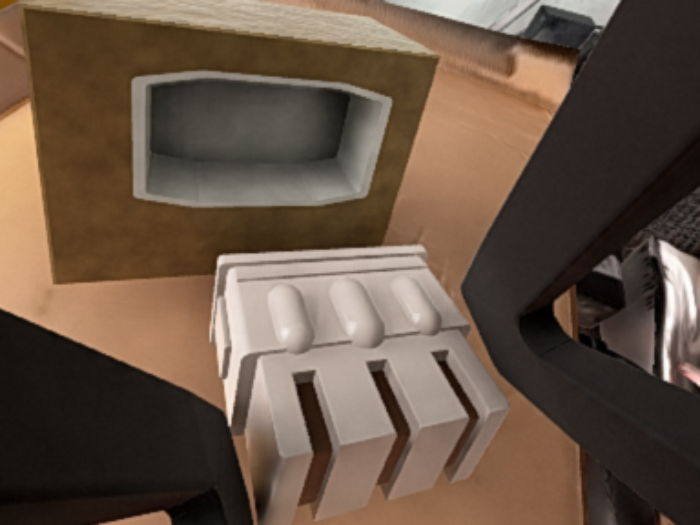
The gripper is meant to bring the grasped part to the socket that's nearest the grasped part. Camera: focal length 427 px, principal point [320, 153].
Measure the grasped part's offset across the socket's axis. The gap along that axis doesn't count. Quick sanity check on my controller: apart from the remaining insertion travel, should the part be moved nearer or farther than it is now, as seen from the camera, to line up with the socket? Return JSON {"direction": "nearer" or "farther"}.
{"direction": "nearer"}
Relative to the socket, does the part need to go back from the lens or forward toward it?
Forward toward the lens, 29.3 mm.
